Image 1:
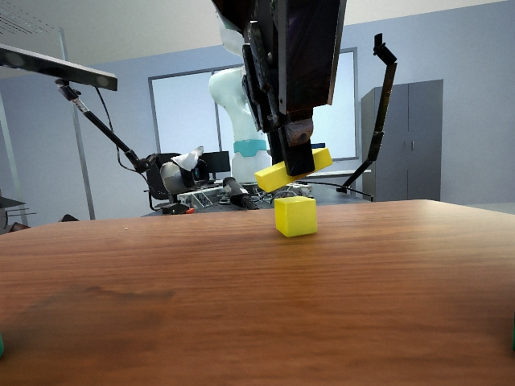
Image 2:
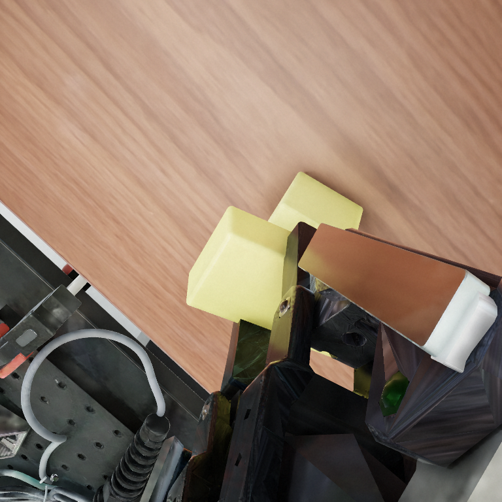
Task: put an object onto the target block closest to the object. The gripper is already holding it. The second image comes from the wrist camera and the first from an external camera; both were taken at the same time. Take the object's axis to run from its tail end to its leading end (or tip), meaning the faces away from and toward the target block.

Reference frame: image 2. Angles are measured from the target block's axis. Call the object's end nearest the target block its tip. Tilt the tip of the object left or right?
Right
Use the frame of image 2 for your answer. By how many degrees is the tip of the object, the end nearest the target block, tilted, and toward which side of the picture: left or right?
19° to the left
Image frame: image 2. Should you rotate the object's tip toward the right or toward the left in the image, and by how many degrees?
Toward the right, 19°
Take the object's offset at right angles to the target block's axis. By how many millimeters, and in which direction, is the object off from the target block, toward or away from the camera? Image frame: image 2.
5.0 mm toward the camera
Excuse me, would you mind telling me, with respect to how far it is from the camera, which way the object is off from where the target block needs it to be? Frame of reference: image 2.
Too near the camera
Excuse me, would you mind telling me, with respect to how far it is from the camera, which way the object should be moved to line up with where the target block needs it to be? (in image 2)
Farther from the camera
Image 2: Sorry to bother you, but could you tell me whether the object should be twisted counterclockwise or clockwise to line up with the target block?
Counterclockwise
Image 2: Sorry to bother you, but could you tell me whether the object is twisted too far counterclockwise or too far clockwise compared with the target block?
Clockwise
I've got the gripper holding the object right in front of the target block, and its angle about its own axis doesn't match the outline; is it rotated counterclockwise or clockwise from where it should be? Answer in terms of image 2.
It's rotated 2° clockwise from where it should be.
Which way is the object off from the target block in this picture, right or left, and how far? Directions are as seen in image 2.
Right, 1.3 mm
